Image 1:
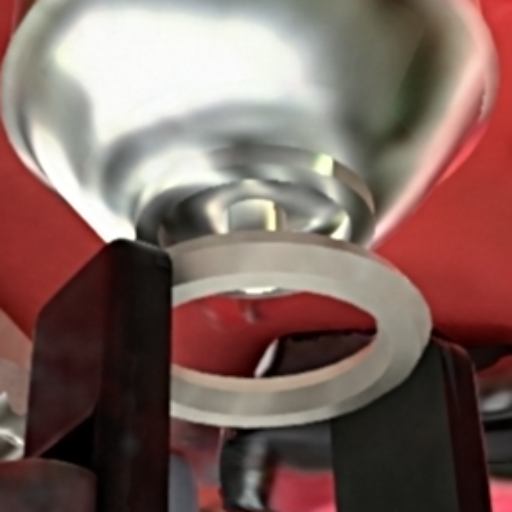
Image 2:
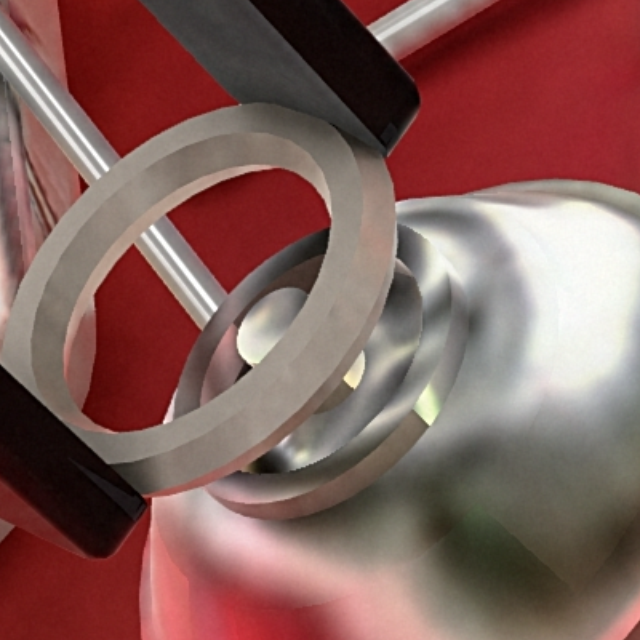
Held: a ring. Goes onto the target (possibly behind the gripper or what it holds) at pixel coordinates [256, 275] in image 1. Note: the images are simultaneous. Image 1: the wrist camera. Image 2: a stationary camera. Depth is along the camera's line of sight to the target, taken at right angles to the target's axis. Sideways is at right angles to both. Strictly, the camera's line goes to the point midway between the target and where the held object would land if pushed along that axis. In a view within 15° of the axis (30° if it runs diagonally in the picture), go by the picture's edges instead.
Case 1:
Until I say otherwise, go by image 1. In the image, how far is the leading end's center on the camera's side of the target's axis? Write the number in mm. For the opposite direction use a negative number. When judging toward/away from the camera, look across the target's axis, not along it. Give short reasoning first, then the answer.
Image 1: leading end at (259,318), target at (256,275)
Image 2: leading end at (213,315), target at (274,325)
Let g be the gap along the axis, d the offset away from image 1's camera, and s the offset to the right in image 1
s ≈ 0.1 mm
In image 1 it looks 5.3 mm out along the axis: 0.85 g + 0.53 d = 5.3
In image 2 it looks 3.1 mm across the axis (down is positive): 0.78 d + 0.63 s = 3.1
Solving: g = 3.8 mm, d = 3.9 mm
Answer: -3.9
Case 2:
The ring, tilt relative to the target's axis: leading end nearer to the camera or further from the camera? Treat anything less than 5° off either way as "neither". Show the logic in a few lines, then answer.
If it were straight, the ring would be seen about 60° from end-on
It's seen about 59° from end-on
Its rear end leans 60 - 59 = 1° nearer to the camera, so its leading end points further from the camera
Answer: neither
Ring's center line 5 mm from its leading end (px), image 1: (260,354)
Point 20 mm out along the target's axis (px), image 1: (263,425)
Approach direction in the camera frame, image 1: [-0.02, -0.85, 0.53]
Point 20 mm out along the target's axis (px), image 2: (143,198)
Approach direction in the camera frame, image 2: [0.55, 0.52, 0.65]
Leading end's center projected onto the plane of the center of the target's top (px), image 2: (238,338)
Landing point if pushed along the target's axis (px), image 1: (258,291)
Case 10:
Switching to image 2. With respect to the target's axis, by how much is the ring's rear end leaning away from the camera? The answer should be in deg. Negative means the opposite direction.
0
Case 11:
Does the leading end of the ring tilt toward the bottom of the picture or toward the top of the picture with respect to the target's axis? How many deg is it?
Down, 1°
